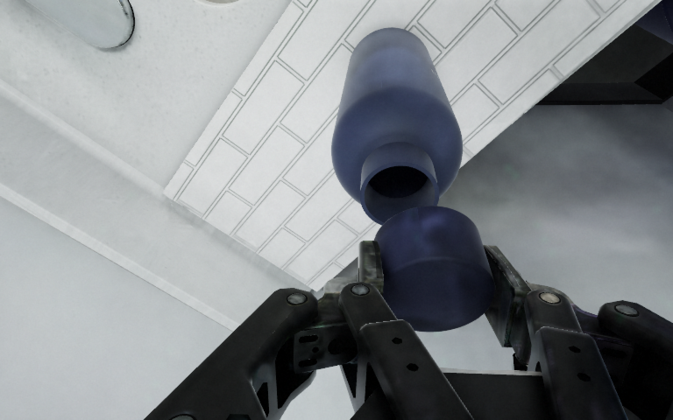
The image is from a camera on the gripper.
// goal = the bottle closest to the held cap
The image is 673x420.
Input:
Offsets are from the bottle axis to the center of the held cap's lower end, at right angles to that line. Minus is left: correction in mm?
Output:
-9 mm

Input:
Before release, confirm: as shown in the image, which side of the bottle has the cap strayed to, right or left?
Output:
Right

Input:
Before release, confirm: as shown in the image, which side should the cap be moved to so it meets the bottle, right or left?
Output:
Left

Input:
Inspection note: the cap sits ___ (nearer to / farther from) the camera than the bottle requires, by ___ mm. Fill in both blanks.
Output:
Farther from, 5 mm

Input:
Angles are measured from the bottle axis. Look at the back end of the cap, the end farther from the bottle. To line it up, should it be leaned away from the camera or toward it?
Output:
Toward it

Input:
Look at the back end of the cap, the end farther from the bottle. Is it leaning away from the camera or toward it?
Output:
Away
